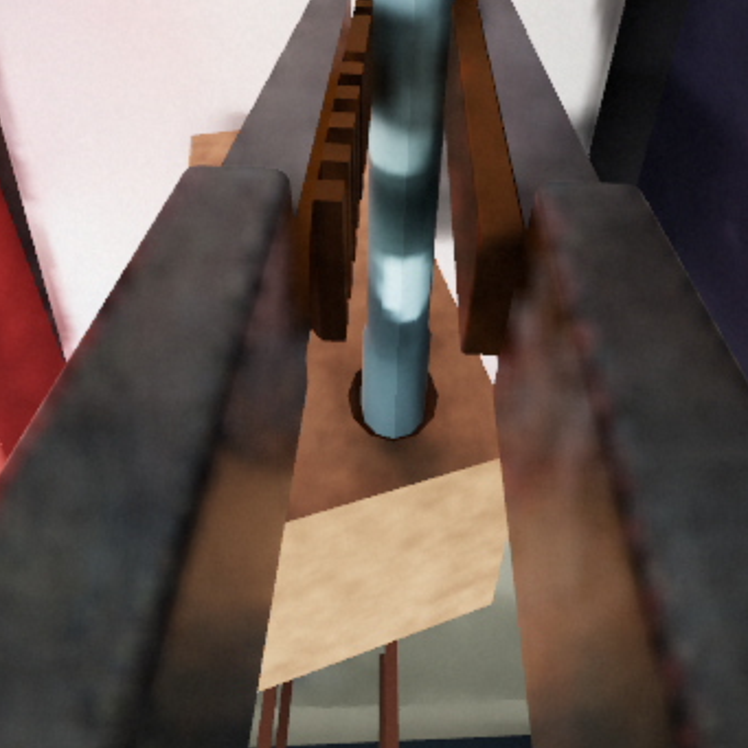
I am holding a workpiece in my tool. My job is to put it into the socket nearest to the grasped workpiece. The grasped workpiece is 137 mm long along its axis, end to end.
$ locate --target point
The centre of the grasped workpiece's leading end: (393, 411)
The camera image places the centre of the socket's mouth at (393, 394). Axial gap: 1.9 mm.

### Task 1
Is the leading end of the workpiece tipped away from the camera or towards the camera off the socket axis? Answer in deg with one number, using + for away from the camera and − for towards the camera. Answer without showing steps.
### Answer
-1
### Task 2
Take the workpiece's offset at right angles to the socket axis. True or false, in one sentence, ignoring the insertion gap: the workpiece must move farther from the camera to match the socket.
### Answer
True, it must move farther from the camera.
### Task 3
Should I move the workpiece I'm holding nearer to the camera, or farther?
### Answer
I should move it farther.
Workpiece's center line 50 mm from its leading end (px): (404, 176)
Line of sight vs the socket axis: 34 degrees
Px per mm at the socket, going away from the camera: 5.2
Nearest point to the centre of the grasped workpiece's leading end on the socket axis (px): (393, 388)
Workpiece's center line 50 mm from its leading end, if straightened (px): (406, 179)
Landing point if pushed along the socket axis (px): (392, 417)
